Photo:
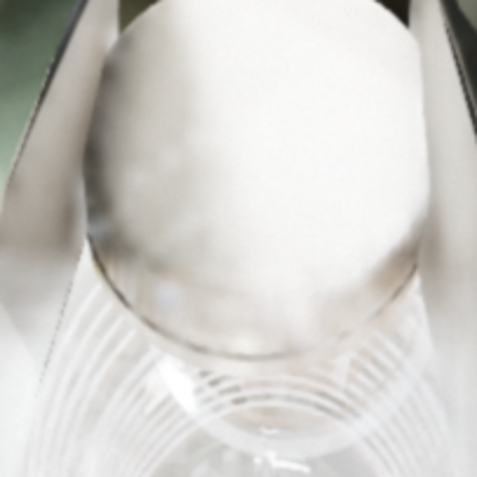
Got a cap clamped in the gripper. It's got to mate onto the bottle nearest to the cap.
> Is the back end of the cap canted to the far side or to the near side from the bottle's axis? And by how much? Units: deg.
far side, 5°

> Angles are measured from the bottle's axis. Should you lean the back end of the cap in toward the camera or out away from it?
toward

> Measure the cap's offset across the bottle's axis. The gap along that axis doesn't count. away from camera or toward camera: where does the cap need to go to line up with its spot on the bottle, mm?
away from camera, 2.1 mm

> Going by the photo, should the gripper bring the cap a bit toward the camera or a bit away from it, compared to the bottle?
A bit away from the camera, 2.1 mm.

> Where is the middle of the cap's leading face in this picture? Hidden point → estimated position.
(263, 188)

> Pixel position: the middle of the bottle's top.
(300, 229)

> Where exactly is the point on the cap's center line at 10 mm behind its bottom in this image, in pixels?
(266, 118)

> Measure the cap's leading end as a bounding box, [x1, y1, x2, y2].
[85, 44, 434, 377]

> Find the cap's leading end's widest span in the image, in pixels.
351 px

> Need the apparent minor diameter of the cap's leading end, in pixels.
332 px

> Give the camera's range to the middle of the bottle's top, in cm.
10.5 cm

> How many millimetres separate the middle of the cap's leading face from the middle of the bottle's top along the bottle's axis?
12.9 mm

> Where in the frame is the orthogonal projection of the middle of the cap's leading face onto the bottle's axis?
(306, 165)

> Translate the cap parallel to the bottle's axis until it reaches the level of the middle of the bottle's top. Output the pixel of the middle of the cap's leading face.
(260, 252)
